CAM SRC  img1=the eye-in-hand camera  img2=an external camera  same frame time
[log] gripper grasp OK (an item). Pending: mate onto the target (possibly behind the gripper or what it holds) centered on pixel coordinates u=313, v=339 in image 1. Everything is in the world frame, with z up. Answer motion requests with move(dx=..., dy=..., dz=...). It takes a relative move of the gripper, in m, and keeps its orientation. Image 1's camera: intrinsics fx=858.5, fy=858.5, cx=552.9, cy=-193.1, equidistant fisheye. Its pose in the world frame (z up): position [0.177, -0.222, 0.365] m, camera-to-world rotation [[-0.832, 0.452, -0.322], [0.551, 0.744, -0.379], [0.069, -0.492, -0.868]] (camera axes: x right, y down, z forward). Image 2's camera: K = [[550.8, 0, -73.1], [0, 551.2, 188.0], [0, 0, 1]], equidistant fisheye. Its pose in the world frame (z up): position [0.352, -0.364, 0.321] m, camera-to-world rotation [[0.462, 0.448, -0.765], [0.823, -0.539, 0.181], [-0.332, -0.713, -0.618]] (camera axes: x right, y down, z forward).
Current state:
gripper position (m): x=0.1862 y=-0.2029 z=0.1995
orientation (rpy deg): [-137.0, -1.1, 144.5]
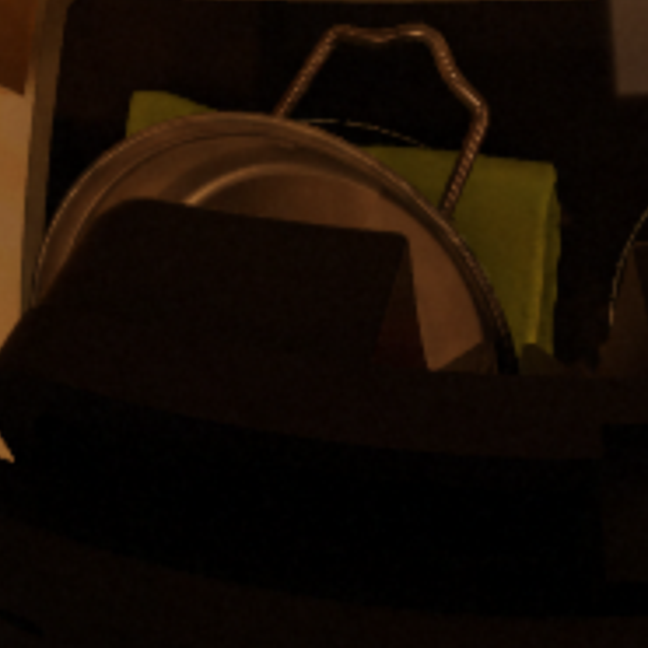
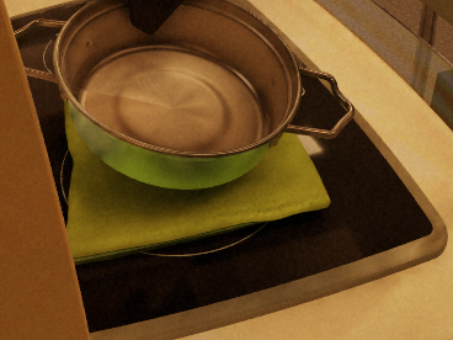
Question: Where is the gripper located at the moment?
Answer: x=0.1862 y=-0.2029 z=0.1995
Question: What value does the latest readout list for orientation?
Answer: [-137.0, -1.1, 144.5]
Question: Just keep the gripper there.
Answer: move(dx=0.0000, dy=0.0000, dz=0.0000)
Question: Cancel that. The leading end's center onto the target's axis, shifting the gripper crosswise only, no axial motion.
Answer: move(dx=0.0015, dy=-0.0005, dz=0.0000)
